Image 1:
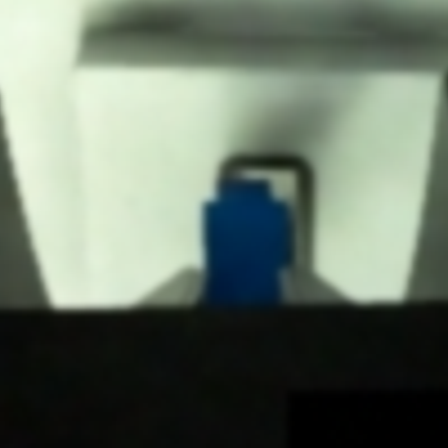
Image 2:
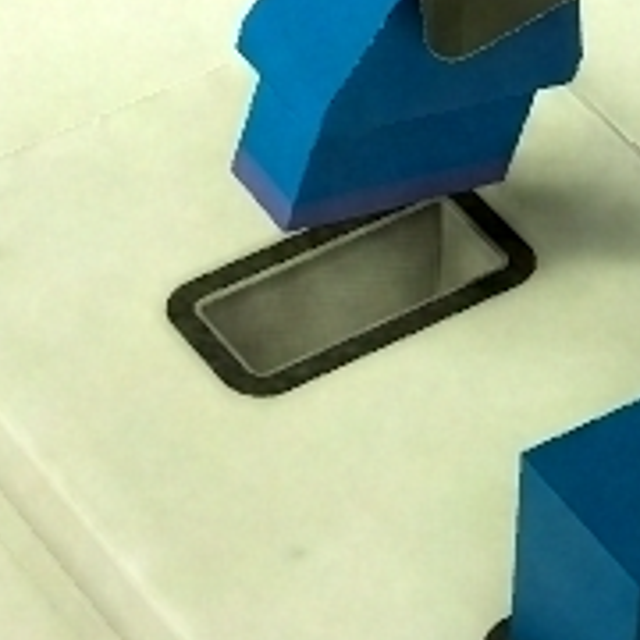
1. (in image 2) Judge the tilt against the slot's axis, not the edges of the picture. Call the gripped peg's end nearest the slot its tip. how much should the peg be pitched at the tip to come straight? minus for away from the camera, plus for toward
-4.0°

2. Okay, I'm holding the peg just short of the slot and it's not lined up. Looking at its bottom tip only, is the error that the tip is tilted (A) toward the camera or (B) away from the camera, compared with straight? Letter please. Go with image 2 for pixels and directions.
A

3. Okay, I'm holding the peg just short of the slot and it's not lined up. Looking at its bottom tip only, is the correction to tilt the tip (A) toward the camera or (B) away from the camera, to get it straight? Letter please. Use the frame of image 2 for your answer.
B

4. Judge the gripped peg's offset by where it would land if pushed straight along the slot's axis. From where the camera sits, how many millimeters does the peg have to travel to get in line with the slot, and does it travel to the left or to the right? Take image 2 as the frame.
0.9 mm, to the left

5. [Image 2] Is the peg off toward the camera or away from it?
away

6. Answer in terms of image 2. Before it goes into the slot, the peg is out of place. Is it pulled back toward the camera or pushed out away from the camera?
Pushed out

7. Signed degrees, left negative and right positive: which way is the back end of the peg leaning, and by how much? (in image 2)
+13.7°
